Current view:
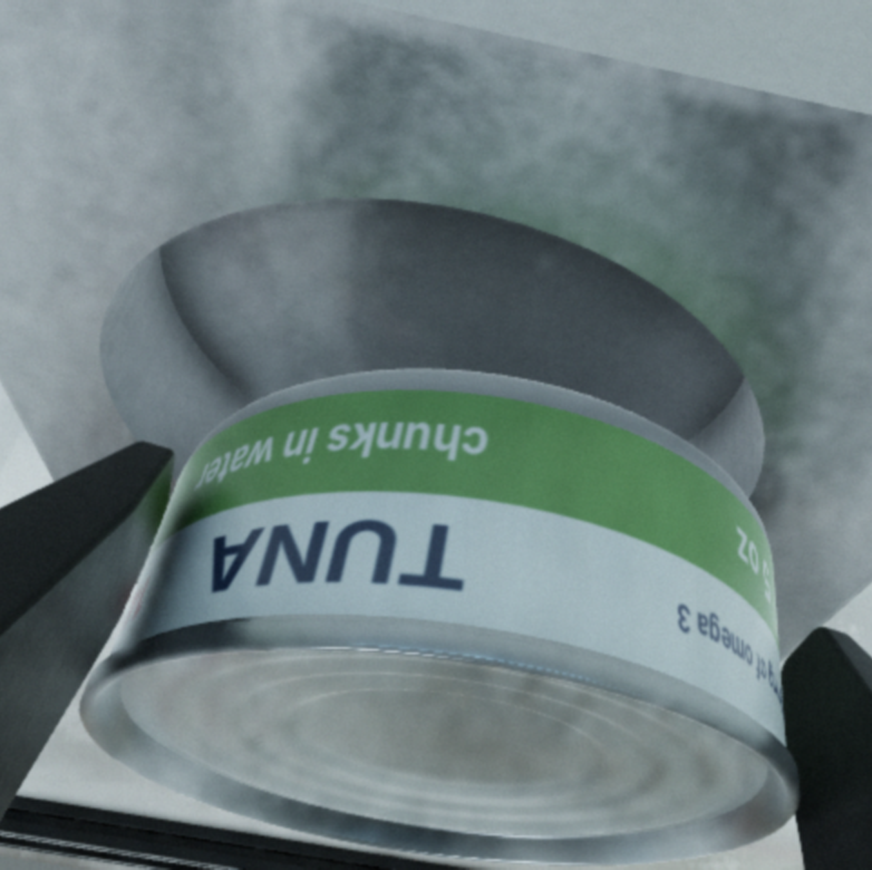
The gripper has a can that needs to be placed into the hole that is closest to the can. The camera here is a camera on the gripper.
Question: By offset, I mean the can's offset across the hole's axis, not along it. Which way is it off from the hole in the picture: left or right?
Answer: Right
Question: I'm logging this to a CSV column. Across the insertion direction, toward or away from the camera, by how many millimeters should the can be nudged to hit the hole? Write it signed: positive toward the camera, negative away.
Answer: 16.2
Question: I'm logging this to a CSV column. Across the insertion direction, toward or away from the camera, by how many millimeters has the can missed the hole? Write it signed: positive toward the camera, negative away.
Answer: -16.2
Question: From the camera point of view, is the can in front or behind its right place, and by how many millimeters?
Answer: Behind, 16.2 mm
